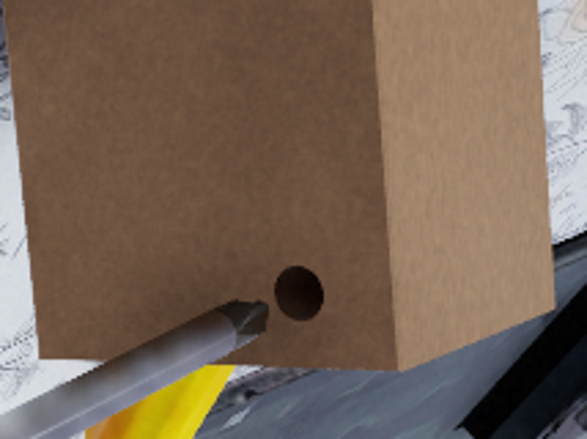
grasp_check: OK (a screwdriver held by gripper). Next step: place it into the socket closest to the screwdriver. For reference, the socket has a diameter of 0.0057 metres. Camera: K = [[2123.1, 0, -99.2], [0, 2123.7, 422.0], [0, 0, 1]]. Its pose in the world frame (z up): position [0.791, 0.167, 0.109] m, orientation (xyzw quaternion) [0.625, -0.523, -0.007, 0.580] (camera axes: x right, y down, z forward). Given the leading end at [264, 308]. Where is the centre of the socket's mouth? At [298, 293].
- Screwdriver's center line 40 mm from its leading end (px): [41, 423]
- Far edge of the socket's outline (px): [276, 301]
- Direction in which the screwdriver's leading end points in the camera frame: [0.61, -0.29, 0.74]
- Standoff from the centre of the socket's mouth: 3.8 mm
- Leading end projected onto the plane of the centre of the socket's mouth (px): [285, 301]
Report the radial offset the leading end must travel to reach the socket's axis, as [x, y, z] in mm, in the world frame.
[1.7, 0.0, 0.6]
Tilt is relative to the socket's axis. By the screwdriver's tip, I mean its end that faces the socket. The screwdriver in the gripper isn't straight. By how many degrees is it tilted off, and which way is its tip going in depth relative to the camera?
2°, tip away from the camera
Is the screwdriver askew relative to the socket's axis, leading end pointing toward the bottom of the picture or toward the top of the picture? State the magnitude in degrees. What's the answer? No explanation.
Up, 5 degrees
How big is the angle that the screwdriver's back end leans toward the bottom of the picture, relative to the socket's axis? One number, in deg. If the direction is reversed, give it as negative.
+5
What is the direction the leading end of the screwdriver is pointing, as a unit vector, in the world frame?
[0.00, -1.00, -0.09]
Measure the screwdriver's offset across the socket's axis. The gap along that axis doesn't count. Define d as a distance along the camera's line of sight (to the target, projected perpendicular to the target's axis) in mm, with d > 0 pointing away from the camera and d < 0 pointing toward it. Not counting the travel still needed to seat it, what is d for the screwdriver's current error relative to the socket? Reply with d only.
1.8
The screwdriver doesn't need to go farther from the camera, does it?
No, it doesn't.
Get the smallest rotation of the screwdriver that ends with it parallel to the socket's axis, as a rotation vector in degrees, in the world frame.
[-5, 0, 0]
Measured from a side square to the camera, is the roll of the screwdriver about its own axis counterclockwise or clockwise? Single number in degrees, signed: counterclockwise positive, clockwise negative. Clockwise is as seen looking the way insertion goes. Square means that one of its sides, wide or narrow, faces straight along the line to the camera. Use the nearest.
-24
